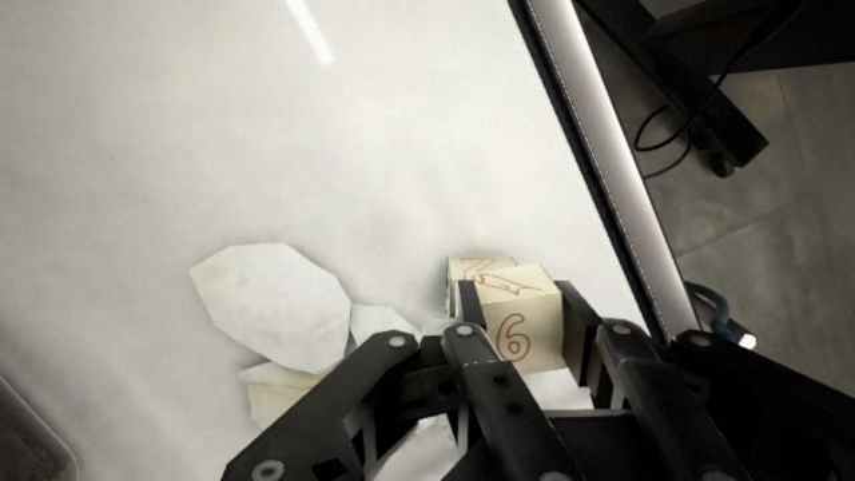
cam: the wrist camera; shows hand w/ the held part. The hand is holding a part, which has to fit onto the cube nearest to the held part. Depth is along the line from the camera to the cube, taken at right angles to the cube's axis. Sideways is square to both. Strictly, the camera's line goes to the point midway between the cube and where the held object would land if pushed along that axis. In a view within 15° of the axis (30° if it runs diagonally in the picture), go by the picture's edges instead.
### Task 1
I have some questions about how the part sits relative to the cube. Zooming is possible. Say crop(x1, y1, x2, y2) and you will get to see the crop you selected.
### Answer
crop(430, 210, 610, 390)
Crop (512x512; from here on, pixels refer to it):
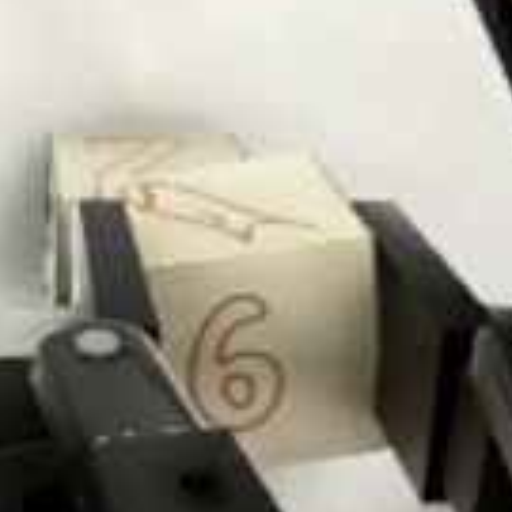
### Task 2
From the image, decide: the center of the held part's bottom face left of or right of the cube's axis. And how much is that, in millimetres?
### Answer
right, 8.6 mm
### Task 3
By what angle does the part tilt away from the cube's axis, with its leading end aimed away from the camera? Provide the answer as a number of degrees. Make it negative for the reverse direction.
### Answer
0
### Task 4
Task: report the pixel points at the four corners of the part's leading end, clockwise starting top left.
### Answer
[93, 182], [310, 149], [326, 338], [120, 368]
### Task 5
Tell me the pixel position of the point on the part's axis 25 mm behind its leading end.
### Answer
[249, 345]
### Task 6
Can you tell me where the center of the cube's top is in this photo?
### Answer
[159, 290]
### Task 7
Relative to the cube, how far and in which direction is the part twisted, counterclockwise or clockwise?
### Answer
It's twisted 9° counterclockwise.
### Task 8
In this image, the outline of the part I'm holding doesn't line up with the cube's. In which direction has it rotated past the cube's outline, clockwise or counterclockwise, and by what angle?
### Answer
Counterclockwise, 9°.
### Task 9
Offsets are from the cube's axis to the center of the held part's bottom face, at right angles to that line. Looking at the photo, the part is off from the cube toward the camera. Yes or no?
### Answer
Yes
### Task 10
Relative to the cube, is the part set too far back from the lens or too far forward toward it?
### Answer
Too far forward toward the lens, 2.4 mm.
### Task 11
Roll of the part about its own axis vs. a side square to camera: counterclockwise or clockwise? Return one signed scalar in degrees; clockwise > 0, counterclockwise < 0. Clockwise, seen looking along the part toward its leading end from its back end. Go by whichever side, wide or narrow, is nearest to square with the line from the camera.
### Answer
15
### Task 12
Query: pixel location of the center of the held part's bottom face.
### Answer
[212, 262]
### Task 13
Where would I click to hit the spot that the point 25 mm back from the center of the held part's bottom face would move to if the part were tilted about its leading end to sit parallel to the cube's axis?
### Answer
[248, 346]
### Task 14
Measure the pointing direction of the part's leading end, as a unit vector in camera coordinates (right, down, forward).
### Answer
[-0.01, -0.28, 0.96]
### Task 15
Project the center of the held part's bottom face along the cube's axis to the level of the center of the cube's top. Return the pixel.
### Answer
[210, 257]
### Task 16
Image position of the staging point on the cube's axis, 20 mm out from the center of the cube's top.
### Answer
[180, 357]
